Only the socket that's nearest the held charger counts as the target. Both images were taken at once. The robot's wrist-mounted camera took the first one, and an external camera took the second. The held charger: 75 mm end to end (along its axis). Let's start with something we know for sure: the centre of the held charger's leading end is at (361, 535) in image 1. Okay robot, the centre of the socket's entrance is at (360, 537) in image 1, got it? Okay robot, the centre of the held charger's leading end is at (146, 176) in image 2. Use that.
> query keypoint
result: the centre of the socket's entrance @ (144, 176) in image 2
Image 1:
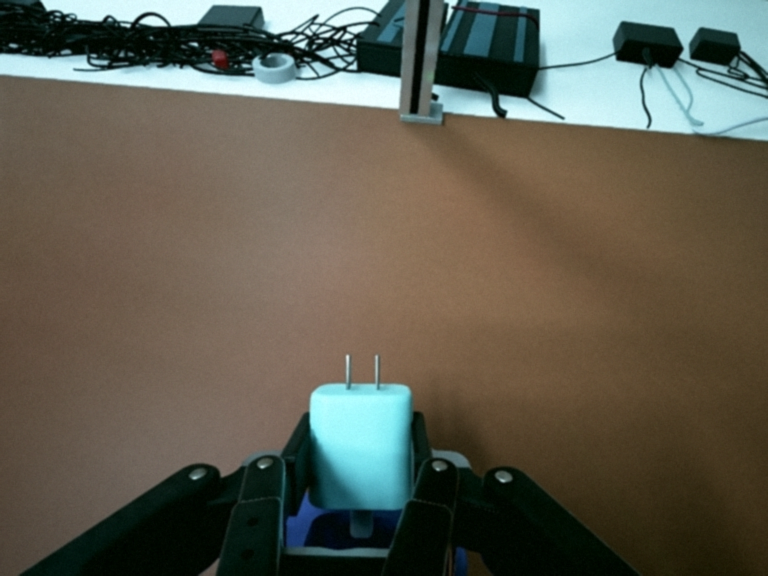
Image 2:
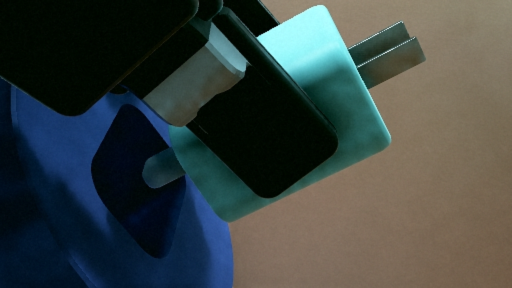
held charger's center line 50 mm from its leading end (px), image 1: (362, 412)
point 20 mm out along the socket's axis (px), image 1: (364, 487)
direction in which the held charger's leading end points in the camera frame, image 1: [-0.01, 0.99, -0.11]
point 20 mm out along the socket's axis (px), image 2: (208, 142)
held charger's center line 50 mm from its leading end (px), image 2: (320, 87)
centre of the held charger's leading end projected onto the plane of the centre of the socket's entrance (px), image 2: (145, 177)
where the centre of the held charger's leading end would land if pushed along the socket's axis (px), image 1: (361, 537)
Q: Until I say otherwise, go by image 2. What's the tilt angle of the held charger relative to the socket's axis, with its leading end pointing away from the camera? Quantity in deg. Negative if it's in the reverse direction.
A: -5
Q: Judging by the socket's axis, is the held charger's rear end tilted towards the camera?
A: no
